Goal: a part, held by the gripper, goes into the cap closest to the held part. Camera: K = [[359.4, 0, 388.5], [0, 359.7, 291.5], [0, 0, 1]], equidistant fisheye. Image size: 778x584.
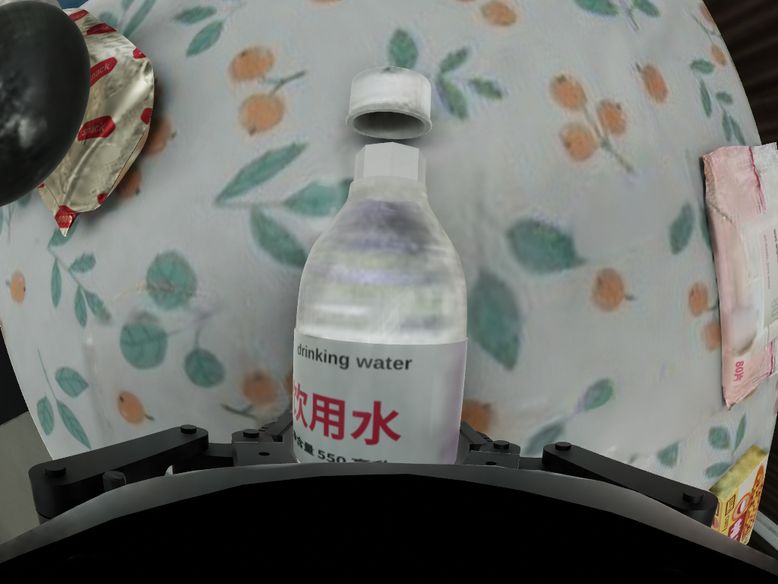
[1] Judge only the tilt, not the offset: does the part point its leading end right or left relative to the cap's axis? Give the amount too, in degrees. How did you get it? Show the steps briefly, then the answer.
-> Leading end at (391, 156)
50 mm back along its center line: (383, 293)
If it were straight, that would be at (382, 293)
The difference has a component of 0.7 px right
At about 2.84 px/mm, that's 0.7 / 2.84 = 0.2 mm
Its rear end leans asin(0.2 / 50) = 0° that way
So: 0°

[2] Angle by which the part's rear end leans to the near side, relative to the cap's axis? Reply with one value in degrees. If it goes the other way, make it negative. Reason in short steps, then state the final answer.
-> If it were straight, the part would be seen about 74° from end-on
It's seen about 68° from end-on
Its rear end leans 74 - 68 = 6° to the near side, so its leading end points to the far side
So: 6

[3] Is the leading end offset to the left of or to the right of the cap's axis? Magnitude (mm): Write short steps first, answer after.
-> Leading end at (391, 156), cap at (388, 125)
Gap along the axis ≈ 11.8 mm
Pushed straight in, it lands at (393, 126)
Its miss has a component of 4.3 px right
Scale that way ≈ 2.72 px/mm
Offset = 4.3 / 2.72 = 1.6 mm
So: 1.6 mm right
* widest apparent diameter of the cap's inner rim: 72 px
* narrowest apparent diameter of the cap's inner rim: 25 px
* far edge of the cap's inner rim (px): (388, 137)
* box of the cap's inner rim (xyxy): [353, 111, 425, 137]
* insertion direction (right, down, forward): [0.06, -0.99, -0.09]
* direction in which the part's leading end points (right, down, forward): [0.05, -1.00, 0.01]
